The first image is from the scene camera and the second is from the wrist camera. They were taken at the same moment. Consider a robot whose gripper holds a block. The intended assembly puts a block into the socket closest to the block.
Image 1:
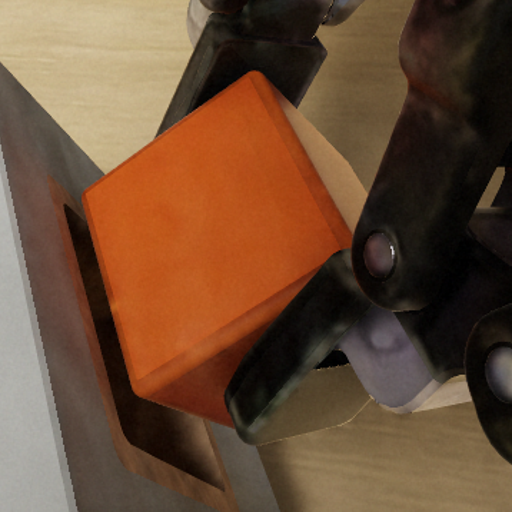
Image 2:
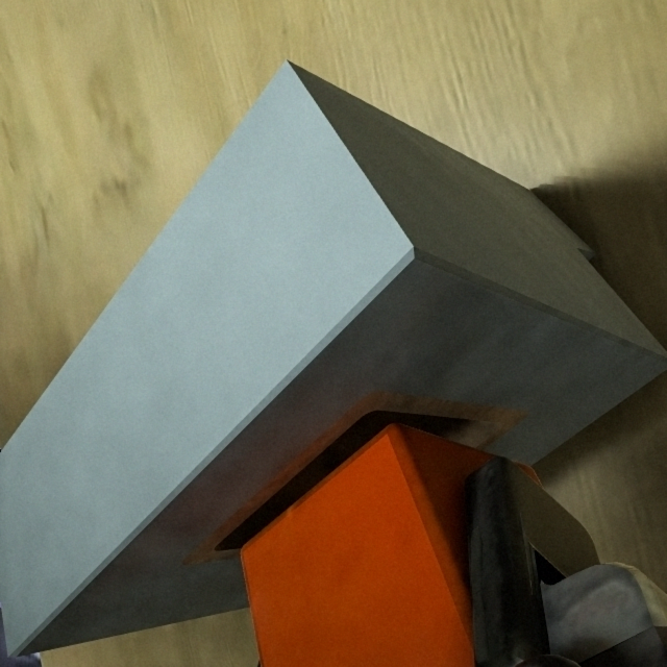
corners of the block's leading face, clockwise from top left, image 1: [74, 191], [192, 262], [258, 443], [128, 400]
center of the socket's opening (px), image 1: [145, 349]
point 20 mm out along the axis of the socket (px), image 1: [246, 297]
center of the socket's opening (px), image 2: [366, 484]

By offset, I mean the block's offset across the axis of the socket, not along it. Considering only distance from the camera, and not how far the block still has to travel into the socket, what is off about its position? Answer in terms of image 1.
It is too far from the camera
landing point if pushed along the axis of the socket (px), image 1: [139, 332]

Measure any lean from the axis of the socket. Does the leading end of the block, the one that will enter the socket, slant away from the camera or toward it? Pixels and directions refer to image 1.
away

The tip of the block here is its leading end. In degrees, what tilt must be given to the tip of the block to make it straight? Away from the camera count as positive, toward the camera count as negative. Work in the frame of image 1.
-10°
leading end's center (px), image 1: [166, 318]
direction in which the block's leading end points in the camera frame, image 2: [-0.27, -0.72, 0.65]
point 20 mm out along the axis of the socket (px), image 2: [417, 588]

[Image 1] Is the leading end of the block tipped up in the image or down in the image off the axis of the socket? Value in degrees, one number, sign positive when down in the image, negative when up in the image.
5

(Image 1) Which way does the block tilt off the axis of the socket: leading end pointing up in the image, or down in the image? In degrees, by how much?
down, 5°

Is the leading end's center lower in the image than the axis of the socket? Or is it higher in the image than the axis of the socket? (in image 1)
higher
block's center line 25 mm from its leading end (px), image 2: [442, 647]

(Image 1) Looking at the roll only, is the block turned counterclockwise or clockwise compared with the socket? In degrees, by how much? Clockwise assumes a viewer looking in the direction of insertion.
clockwise, 1°
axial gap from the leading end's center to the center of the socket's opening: 6 mm
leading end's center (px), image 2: [389, 502]
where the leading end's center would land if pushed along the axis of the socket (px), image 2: [375, 475]
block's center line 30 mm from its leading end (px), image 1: [307, 228]

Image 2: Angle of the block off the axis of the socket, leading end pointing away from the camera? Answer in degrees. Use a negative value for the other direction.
9

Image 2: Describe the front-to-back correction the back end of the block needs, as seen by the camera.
Leaning away from the camera
